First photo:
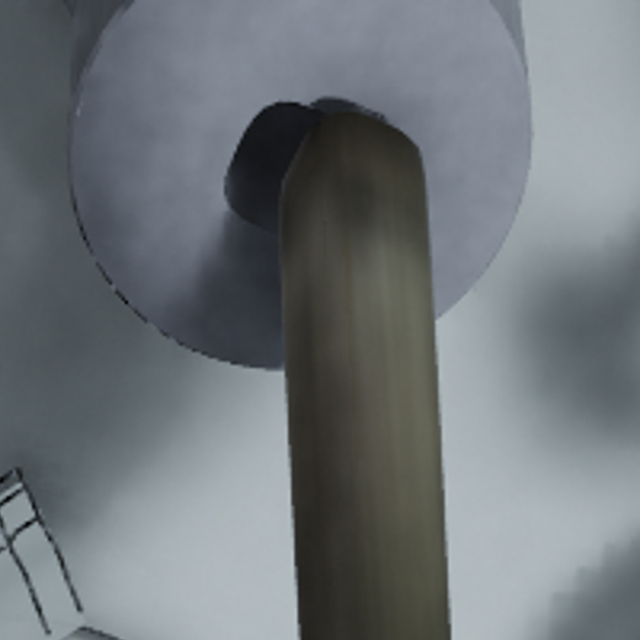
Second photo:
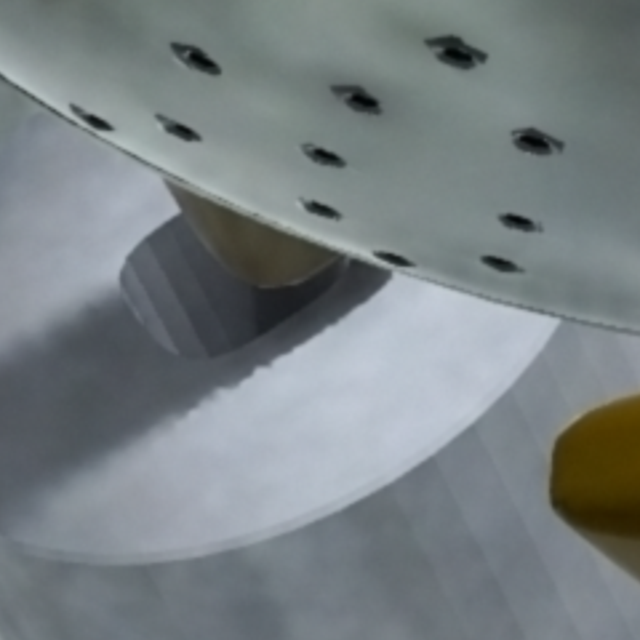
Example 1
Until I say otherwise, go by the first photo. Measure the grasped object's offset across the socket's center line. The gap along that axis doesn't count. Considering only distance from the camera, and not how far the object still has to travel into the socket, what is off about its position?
It is too close to the camera

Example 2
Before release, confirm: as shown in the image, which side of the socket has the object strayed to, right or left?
Right
